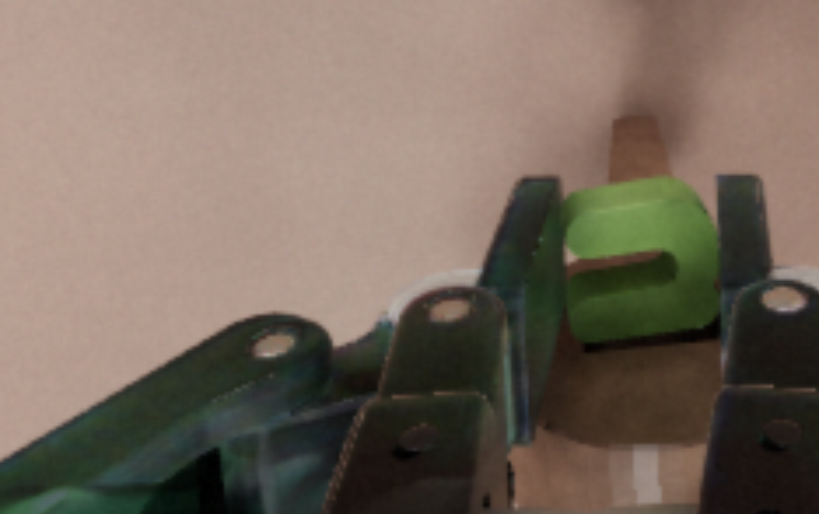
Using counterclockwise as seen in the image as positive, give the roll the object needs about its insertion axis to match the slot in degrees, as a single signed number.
-8
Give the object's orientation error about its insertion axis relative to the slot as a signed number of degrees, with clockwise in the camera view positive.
-8°
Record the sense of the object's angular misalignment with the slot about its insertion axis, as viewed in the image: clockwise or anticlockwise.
anticlockwise
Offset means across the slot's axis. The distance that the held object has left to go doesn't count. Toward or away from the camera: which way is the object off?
Toward the camera
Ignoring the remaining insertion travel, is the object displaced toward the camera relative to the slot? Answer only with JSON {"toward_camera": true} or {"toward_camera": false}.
{"toward_camera": true}
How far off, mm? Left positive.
1.6 mm
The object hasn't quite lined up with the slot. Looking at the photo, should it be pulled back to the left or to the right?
It should be pulled back to the right.
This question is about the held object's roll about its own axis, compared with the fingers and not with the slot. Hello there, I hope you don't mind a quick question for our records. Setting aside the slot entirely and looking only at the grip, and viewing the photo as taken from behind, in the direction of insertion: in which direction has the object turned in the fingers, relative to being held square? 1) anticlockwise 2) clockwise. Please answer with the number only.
1
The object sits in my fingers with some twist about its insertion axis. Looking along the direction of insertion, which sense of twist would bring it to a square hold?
Clockwise
